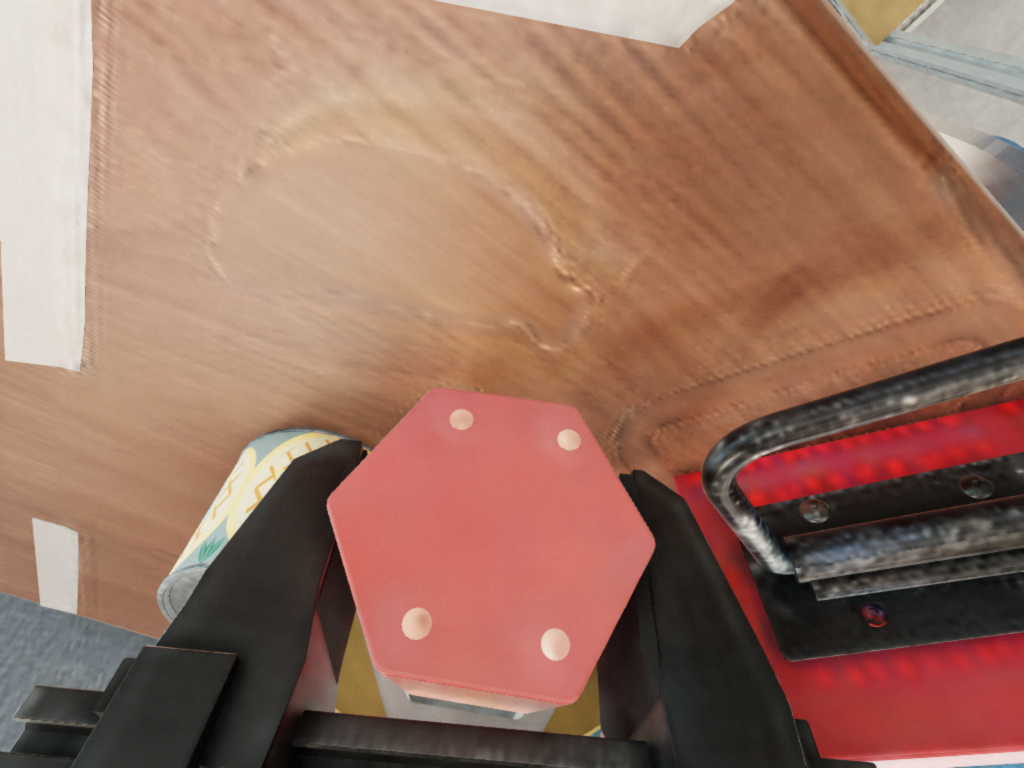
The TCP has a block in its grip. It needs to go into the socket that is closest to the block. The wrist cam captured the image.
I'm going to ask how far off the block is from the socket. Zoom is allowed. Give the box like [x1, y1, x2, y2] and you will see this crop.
[220, 338, 650, 768]
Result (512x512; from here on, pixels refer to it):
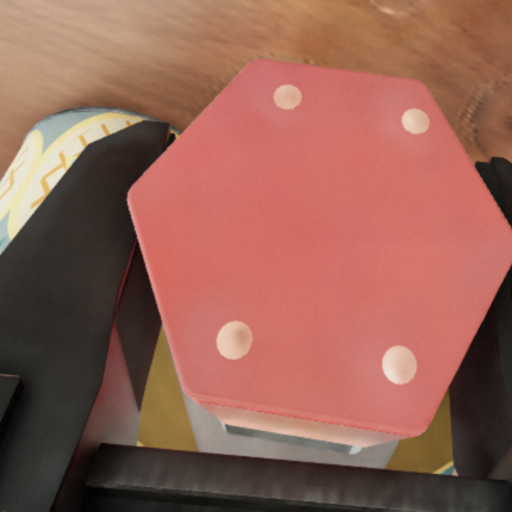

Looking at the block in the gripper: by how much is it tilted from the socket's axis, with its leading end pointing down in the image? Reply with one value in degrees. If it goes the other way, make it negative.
-3

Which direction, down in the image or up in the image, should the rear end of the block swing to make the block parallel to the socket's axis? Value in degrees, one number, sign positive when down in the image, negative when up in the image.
-3

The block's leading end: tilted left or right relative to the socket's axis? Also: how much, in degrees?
1° right

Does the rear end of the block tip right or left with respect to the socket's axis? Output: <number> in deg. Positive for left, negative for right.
1

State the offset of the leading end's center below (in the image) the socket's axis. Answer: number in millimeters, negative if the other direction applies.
0

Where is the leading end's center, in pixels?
(310, 300)

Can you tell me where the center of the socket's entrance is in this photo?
(305, 321)

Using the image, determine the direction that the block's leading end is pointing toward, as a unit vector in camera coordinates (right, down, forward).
[-0.09, 0.55, 0.83]

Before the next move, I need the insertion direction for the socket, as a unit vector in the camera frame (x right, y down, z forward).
[-0.11, 0.59, 0.80]

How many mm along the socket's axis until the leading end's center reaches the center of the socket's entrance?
Unclear from nearly end-on: about 8 to 21 mm. A side view would help.

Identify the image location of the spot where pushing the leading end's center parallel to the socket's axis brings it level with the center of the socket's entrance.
(305, 324)

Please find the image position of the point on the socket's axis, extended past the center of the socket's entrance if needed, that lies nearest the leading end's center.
(310, 297)
